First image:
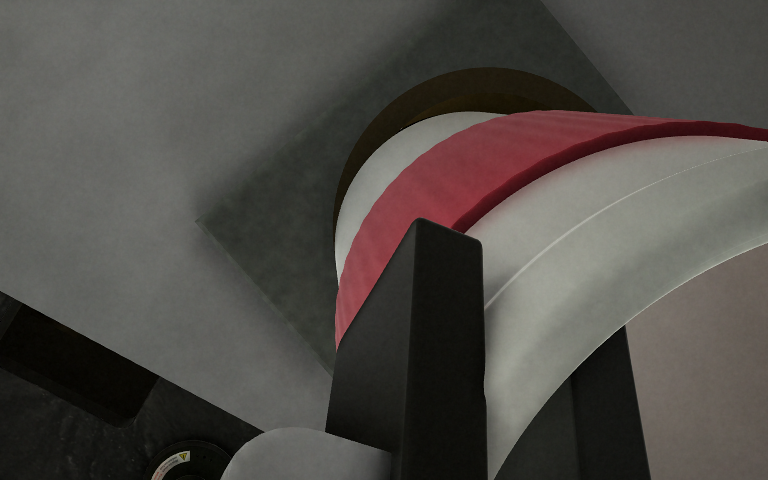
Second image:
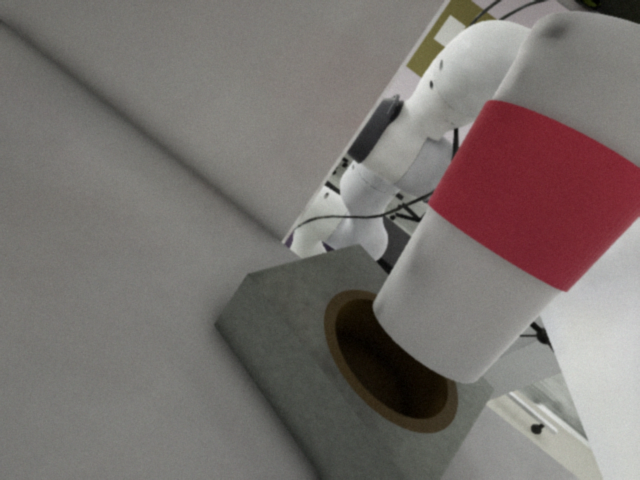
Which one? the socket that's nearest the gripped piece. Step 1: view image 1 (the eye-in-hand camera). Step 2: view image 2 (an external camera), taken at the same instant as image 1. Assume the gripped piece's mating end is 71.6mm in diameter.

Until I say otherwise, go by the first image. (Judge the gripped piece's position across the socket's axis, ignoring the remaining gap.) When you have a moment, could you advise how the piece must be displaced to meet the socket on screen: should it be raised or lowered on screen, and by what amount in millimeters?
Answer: Raised, 4 mm
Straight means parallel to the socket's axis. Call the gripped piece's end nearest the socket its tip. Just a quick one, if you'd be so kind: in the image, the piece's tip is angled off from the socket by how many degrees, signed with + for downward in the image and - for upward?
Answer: -14°
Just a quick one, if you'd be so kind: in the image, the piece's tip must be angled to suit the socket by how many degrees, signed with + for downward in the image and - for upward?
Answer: +14°
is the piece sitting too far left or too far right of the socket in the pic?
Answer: too far left
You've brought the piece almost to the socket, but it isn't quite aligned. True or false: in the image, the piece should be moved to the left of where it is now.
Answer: False
